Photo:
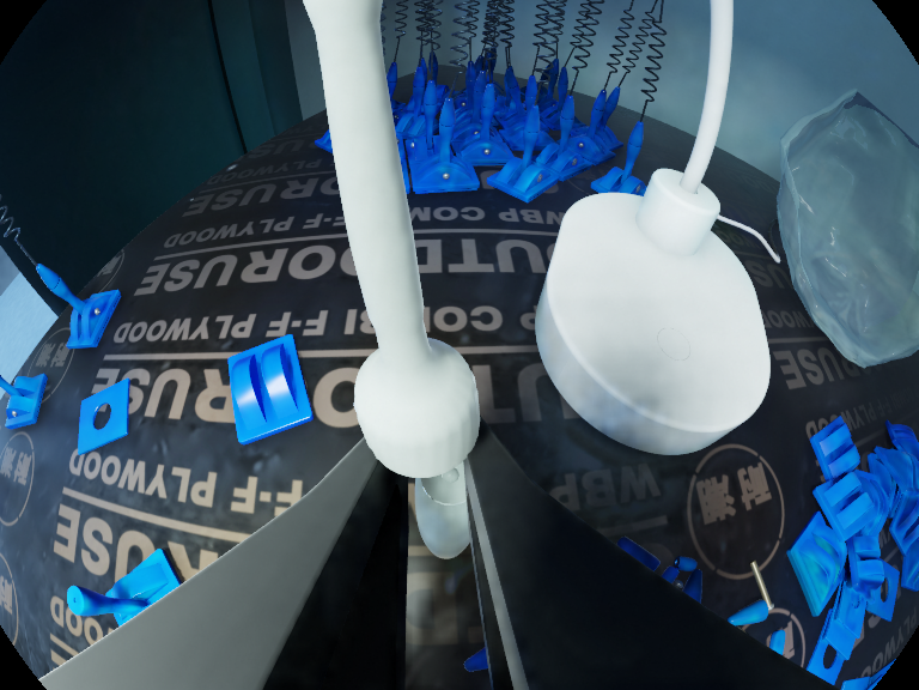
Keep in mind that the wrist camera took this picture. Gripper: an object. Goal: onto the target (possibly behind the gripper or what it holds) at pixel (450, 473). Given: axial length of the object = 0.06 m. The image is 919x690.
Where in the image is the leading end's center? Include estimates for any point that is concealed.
(422, 424)
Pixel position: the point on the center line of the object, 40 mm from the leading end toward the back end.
(371, 183)
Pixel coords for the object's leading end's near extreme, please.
(422, 479)
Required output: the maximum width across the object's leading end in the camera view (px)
114 px
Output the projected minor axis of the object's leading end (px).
101 px
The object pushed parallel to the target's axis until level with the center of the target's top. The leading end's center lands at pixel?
(428, 468)
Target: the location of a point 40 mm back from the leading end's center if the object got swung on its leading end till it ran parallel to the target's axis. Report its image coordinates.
(398, 202)
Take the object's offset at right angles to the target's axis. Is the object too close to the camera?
No.
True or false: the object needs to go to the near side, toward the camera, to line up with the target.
True
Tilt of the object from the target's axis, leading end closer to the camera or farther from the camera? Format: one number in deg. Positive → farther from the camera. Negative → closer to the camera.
-5
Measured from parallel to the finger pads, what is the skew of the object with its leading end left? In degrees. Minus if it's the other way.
0
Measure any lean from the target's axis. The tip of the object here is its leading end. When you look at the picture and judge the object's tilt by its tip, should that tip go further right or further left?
The tip should go further left.
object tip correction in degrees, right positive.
-3
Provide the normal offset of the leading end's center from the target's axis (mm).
5.0 mm
